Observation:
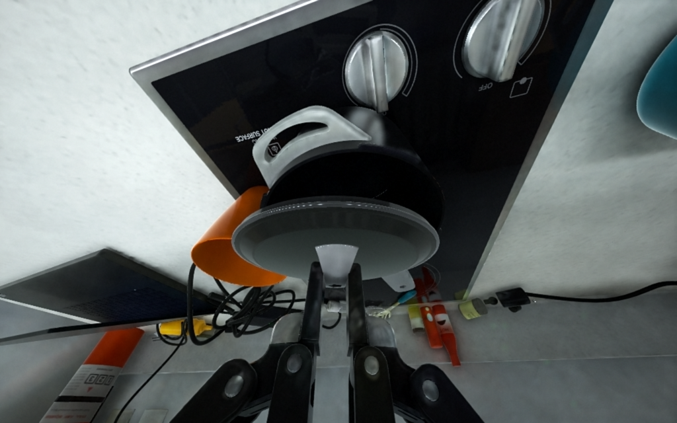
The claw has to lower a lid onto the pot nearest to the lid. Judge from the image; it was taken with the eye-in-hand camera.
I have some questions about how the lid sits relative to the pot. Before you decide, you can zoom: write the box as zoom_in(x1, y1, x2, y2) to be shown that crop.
zoom_in(150, 20, 520, 390)
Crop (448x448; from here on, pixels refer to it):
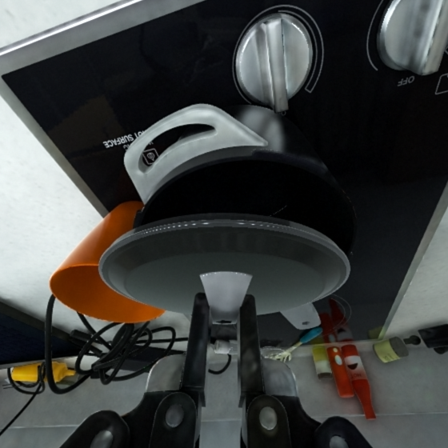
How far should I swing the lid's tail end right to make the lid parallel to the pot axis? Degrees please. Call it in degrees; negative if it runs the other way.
0
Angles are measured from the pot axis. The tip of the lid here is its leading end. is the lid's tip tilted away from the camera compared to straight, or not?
no
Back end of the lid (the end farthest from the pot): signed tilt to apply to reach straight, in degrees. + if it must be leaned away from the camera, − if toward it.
-13°
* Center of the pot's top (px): (244, 254)
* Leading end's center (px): (224, 278)
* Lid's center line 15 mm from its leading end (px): (224, 308)
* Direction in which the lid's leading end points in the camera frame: [0.00, -0.85, 0.53]
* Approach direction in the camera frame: [0.00, -0.70, 0.71]
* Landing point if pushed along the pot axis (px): (225, 255)
